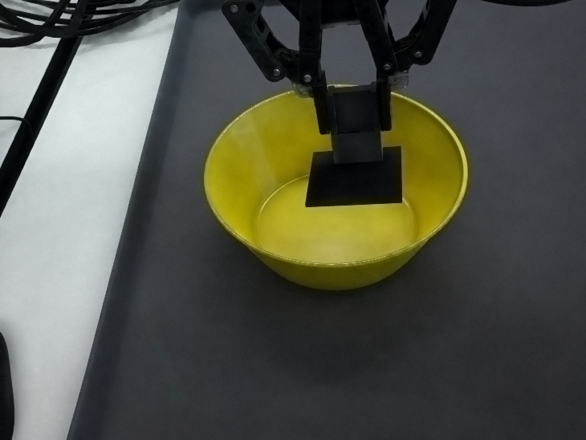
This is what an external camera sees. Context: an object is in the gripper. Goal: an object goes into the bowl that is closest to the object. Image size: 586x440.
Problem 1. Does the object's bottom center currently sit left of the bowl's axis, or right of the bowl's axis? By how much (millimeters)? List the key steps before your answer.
Bottom at (355, 181), bowl at (330, 164)
Gap along the axis ≈ 11.8 mm
Pushed straight in, it lands at (355, 193)
Its miss has a component of 24.0 px right
Scale that way ≈ 1.52 px/mm
Offset = 24.0 / 1.52 = 15.8 mm
Answer: 15.8 mm right
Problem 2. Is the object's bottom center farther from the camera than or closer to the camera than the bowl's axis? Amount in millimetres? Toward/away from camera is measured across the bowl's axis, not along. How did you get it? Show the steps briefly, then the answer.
Bottom at (355, 181), bowl at (330, 164)
Gap along the axis ≈ 11.8 mm
Pushed straight in, it lands at (355, 193)
Its miss has a component of 30.1 px closer to the camera
Scale that way ≈ 1.05 px/mm
Offset = 30.1 / 1.05 = 28.7 mm
Answer: 28.7 mm closer
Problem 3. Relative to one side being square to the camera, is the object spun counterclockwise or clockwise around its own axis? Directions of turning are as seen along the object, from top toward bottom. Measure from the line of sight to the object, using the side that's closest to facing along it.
clockwise
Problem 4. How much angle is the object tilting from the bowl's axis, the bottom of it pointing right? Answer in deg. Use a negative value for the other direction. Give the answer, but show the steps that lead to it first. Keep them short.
Bottom at (355, 181)
50 mm back along its center line: (348, 110)
If it were straight, that would be at (354, 122)
The difference has a component of 6.2 px left
At about 1.69 px/mm, that's 6.2 / 1.69 = 3.7 mm
Its top leans asin(3.7 / 50) = 4° that way, so its bottom points right
Answer: 4
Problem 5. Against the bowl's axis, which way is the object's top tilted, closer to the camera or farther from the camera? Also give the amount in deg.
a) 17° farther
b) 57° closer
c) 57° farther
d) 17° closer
a
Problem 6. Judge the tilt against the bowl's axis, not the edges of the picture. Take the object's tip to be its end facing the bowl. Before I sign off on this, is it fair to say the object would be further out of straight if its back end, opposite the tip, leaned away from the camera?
Yes
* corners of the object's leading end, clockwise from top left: (314, 162), (401, 156), (402, 203), (305, 207)
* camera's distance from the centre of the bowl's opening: 50.8 cm
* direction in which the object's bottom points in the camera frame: [0.20, 0.86, 0.46]
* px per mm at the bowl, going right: 1.5
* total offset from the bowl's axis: 32.7 mm
